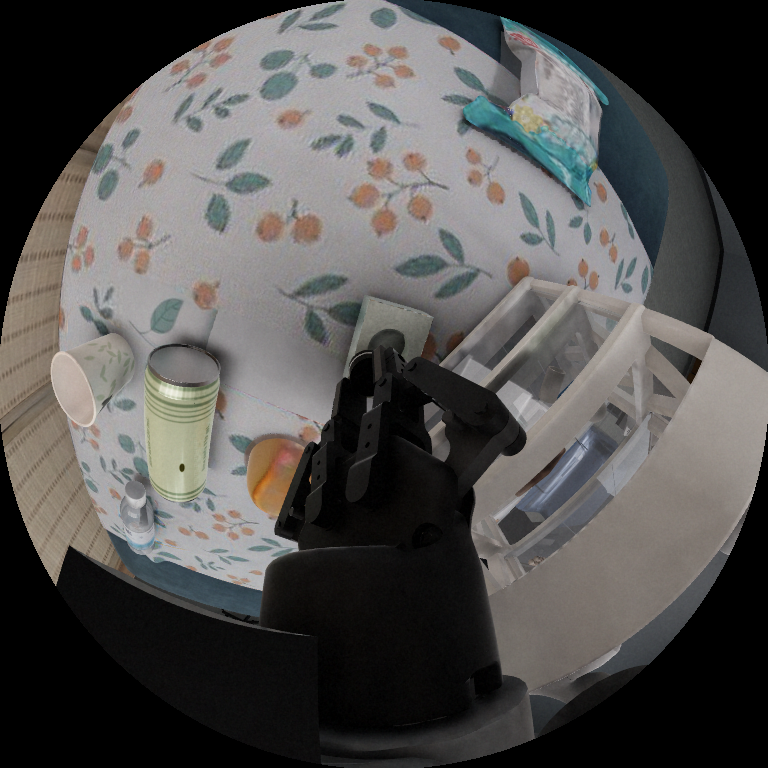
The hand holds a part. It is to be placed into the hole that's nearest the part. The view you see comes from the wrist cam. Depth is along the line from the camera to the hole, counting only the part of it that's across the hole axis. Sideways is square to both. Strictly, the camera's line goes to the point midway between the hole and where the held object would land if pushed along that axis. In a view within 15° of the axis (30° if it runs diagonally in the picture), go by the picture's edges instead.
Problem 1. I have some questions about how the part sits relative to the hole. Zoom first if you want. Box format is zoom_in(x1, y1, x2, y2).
zoom_in(290, 240, 450, 400)
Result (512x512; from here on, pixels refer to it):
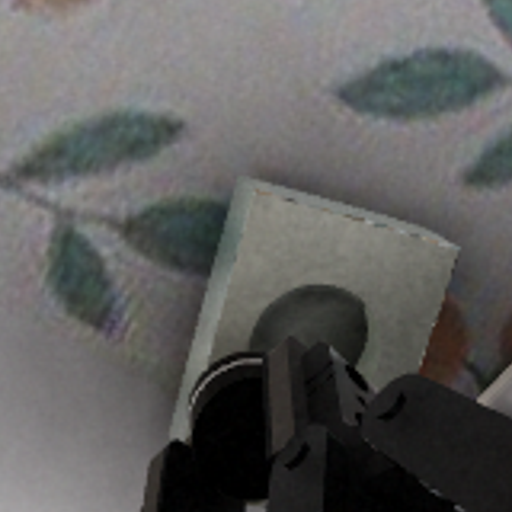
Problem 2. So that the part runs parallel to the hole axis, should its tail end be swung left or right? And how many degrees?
0°
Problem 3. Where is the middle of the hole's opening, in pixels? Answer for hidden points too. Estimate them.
(315,350)
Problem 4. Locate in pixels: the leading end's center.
(246,405)
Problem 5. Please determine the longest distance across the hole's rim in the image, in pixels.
136
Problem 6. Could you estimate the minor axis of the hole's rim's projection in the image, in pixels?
125
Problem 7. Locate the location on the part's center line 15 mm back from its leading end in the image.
(256,431)
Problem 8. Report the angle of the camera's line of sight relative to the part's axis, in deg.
23
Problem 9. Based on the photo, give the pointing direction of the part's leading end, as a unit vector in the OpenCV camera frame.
[-0.19, -0.42, 0.89]
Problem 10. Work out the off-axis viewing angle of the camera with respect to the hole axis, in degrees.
22
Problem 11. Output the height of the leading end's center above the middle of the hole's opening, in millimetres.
10
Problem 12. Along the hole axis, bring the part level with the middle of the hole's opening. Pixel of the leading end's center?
(241,389)
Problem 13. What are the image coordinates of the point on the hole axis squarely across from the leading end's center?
(325,364)
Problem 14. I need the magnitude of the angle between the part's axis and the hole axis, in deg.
1
